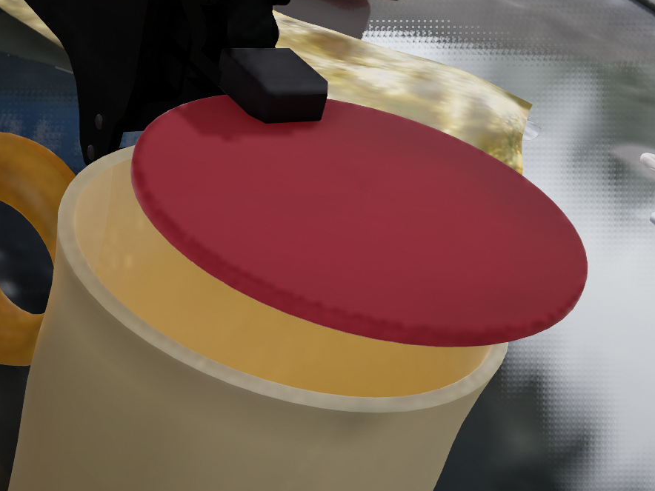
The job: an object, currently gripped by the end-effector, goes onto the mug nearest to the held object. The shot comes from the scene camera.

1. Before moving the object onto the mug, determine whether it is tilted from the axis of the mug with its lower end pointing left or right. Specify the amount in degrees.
Right, 3.4 deg
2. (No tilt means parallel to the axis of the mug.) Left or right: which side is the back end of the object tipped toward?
Left
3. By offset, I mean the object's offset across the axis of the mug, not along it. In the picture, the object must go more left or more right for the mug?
More left
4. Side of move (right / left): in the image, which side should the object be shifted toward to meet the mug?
Left
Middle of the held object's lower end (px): (361, 207)
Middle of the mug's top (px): (293, 250)
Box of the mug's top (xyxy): [59, 135, 511, 404]
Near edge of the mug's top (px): (240, 380)
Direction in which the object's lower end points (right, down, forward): [-0.24, 0.85, 0.46]
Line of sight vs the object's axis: 63.4 deg
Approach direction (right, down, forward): [-0.30, 0.84, 0.45]
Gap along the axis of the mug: 13.9 mm
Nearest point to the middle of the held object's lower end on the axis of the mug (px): (314, 191)
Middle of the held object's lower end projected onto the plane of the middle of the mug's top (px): (339, 266)
